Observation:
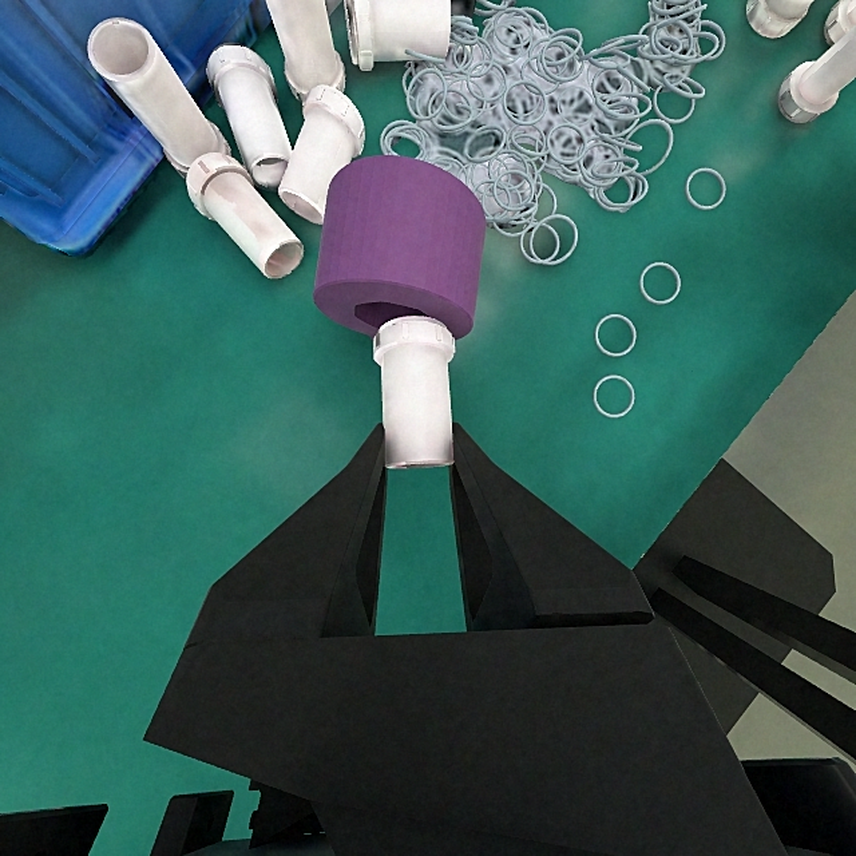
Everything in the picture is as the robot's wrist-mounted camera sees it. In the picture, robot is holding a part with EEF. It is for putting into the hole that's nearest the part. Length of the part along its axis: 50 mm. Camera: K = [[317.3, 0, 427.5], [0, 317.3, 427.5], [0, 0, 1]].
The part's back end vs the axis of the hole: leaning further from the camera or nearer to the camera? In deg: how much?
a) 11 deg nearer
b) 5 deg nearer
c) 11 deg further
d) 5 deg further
a
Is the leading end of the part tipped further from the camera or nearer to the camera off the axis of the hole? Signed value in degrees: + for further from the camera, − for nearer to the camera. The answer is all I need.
11
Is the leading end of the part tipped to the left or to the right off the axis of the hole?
left
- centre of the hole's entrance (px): (395, 319)
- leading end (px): (412, 333)
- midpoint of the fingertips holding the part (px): (418, 434)
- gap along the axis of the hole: 4.1 mm
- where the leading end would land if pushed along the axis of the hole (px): (414, 322)
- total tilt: 14 deg
